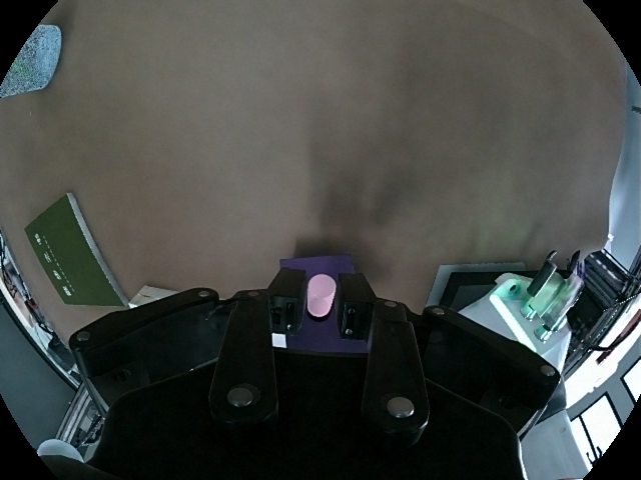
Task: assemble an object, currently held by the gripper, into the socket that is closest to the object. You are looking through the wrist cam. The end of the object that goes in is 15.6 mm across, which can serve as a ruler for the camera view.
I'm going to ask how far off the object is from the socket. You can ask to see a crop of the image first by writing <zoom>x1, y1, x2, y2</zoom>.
<zoom>270, 270, 380, 380</zoom>
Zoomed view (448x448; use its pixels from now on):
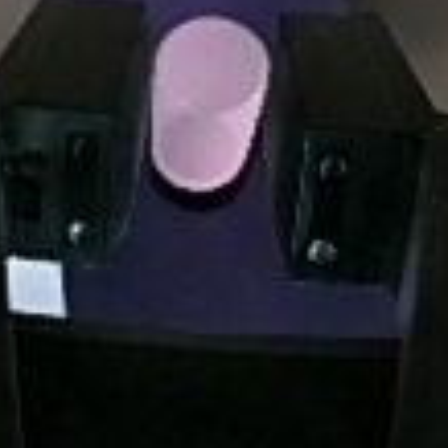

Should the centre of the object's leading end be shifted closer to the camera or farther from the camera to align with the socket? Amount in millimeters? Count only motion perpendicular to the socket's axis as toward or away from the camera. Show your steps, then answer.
Leading end at [198, 146], socket at [199, 165]
Gap along the axis ≈ 2.3 mm
Pushed straight in, it lands at [198, 151]
Its miss has a component of 13.5 px farther from the camera
Scale that way ≈ 5.57 px/mm
Offset = 13.5 / 5.57 = 2.4 mm
So: Closer, 2.4 mm
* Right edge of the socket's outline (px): [248, 173]
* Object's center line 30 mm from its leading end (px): [211, 72]
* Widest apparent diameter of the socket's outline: 100 px
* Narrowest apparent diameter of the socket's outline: 91 px
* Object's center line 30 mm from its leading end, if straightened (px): [211, 69]
